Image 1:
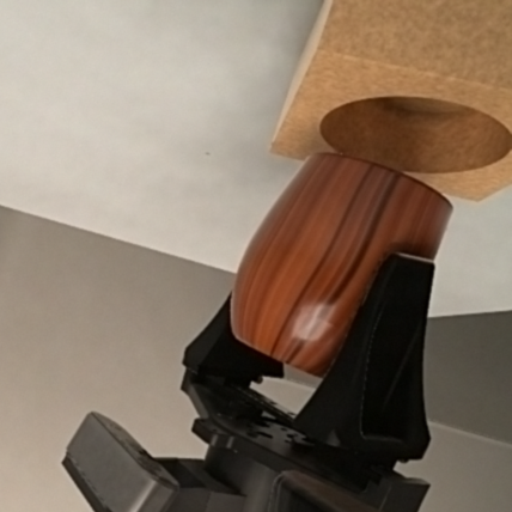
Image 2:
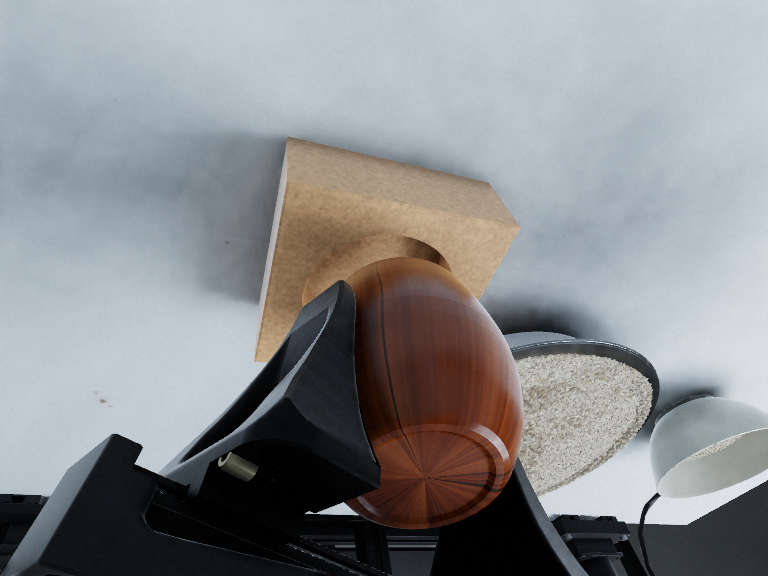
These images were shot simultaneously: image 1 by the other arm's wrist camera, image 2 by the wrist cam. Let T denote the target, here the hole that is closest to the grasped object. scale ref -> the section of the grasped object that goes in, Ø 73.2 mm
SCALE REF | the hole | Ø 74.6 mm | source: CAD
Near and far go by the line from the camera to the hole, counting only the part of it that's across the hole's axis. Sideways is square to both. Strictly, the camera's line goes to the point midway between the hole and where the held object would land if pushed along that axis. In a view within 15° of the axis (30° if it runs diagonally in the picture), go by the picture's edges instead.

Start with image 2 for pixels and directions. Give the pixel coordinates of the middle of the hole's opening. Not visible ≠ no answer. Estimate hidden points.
[379, 298]
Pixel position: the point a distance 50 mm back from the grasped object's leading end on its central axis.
[412, 400]
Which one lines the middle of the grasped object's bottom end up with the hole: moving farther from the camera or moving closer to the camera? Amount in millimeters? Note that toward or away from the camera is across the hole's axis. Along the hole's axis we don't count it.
farther, 4.1 mm
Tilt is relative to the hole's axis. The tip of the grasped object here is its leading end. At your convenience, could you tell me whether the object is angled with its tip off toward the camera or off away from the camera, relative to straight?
Away
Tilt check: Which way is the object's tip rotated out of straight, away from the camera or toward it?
The tip is rotated 11.8° away from the camera.
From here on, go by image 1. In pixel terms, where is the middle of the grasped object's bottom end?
[378, 182]
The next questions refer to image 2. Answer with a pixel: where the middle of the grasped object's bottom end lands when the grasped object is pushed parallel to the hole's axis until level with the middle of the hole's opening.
[391, 289]
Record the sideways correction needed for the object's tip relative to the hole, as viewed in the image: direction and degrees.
Left, 3.6°
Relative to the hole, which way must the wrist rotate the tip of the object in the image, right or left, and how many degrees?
Left, 3.6 degrees
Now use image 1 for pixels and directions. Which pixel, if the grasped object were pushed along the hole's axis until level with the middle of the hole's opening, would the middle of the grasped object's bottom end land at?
[397, 131]
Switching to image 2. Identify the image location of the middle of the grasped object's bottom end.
[399, 320]
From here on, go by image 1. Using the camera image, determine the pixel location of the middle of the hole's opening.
[409, 139]
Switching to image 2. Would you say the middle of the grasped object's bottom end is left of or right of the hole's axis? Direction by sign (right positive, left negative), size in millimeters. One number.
6.7
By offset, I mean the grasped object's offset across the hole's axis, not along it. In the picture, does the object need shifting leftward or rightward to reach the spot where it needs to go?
It needs shifting leftward.
